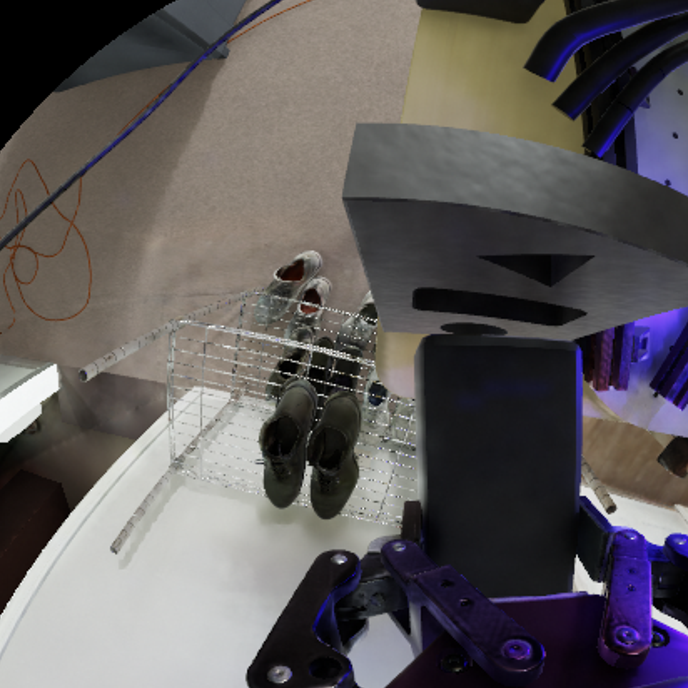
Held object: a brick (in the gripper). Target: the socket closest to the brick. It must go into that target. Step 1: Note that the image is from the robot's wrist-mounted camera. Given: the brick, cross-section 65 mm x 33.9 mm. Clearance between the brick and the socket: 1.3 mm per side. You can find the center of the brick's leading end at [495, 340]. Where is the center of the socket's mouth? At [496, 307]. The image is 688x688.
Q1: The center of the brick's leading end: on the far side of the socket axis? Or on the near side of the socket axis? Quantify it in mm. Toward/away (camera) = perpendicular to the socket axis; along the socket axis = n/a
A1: Unclear from this view: probably between 1.0 mm to the near side and 11.0 mm to the far side. A closer look or another angle would help.

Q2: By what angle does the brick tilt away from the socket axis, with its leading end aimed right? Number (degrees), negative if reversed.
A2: -5.5

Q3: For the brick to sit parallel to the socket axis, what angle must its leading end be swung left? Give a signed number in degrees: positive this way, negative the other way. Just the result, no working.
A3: -5.5

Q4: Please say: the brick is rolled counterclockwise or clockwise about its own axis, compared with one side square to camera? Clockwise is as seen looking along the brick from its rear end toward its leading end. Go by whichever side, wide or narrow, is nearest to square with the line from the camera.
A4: clockwise

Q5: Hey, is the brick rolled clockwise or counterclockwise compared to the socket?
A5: clockwise
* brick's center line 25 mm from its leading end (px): [497, 400]
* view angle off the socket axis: 75.2°
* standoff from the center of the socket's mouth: 13.4 mm
